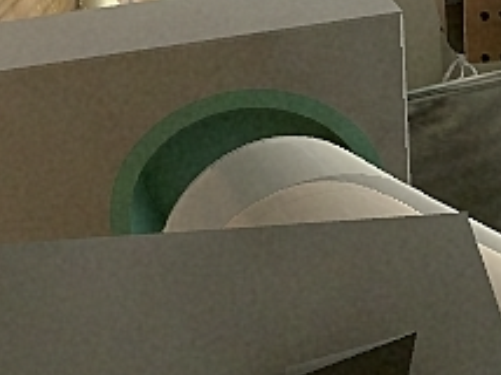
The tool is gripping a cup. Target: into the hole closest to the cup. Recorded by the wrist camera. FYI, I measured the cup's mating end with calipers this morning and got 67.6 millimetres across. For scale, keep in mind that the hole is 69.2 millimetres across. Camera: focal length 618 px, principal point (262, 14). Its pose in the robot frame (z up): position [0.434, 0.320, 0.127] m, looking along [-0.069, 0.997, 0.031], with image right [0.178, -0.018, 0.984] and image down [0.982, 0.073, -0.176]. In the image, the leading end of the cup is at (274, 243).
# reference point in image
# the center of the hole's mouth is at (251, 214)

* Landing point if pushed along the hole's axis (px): (266, 192)
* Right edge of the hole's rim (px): (369, 196)
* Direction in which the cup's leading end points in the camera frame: [-0.30, -0.21, 0.93]
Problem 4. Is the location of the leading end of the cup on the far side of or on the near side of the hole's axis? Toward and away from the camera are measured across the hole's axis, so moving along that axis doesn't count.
Near side
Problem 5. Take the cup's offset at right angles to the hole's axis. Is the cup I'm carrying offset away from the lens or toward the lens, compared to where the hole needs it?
It's offset toward the lens.
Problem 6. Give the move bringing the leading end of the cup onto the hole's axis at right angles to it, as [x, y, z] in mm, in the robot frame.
[6.1, 2.7, -5.4]
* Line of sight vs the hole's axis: 38.0 degrees
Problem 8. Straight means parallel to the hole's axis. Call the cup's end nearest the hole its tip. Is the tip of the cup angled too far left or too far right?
Too far left
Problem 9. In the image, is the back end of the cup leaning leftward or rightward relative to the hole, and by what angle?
Rightward, 12.9°
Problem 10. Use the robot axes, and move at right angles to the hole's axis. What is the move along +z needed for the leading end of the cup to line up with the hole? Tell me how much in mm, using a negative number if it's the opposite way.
-5
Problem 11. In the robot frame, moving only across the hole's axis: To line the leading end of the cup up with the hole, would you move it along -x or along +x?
+x
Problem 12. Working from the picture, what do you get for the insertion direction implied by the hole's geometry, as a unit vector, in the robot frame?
[-0.41, 0.91, 0.00]
